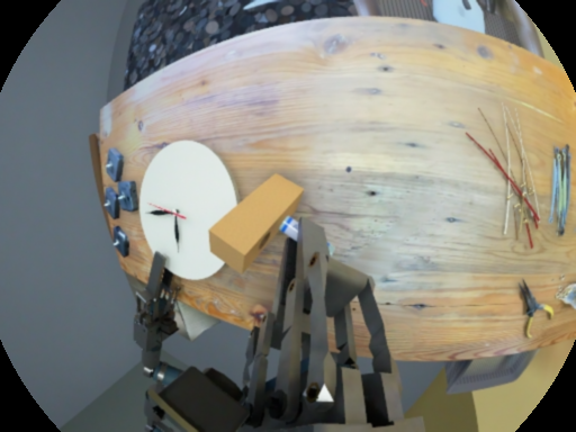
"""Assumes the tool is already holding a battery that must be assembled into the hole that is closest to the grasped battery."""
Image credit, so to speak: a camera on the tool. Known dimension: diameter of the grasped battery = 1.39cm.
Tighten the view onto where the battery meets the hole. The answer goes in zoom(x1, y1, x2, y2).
zoom(230, 140, 350, 260)
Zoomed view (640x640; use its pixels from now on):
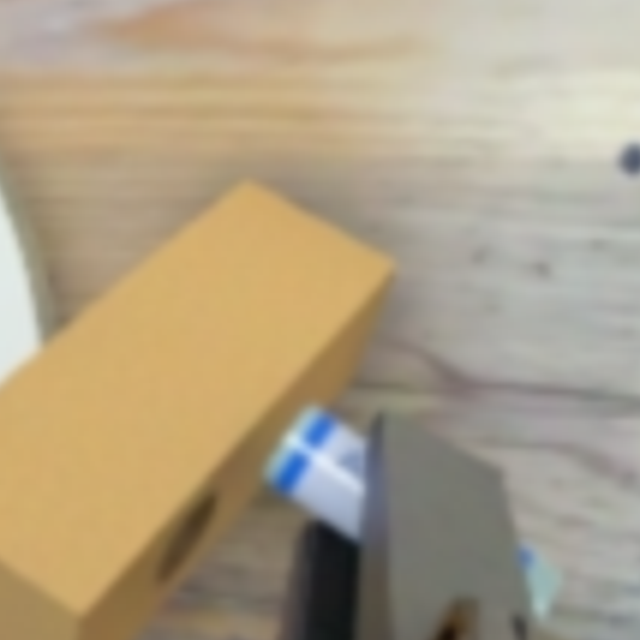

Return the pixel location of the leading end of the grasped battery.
[285, 440]

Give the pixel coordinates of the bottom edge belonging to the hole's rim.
[160, 580]

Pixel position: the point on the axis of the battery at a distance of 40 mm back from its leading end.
[496, 581]

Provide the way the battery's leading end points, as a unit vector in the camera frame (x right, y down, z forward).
[-0.83, -0.55, 0.08]

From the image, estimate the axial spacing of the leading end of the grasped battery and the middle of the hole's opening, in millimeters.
6.8 mm

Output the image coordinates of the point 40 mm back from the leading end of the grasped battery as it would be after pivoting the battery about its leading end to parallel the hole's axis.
[505, 572]

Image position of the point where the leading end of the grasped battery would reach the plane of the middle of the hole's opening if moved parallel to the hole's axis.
[250, 419]

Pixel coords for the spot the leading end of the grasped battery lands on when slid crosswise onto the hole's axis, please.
[221, 560]

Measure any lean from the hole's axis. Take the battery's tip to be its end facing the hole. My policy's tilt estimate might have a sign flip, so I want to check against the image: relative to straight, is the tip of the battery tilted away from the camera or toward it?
The tip is tilted toward the camera.

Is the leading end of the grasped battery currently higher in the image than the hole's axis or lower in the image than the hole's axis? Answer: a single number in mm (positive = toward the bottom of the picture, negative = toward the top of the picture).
-21.7

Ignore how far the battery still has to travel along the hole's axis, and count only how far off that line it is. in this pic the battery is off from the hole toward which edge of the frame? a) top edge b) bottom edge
a

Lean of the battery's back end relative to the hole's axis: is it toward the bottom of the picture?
yes

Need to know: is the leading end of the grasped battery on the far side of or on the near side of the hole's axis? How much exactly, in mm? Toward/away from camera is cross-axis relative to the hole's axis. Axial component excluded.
Can't tell exactly from this view: probably between 14.0 mm to the near side and 5.0 mm to the far side. I'd look again from closer, or from another side.
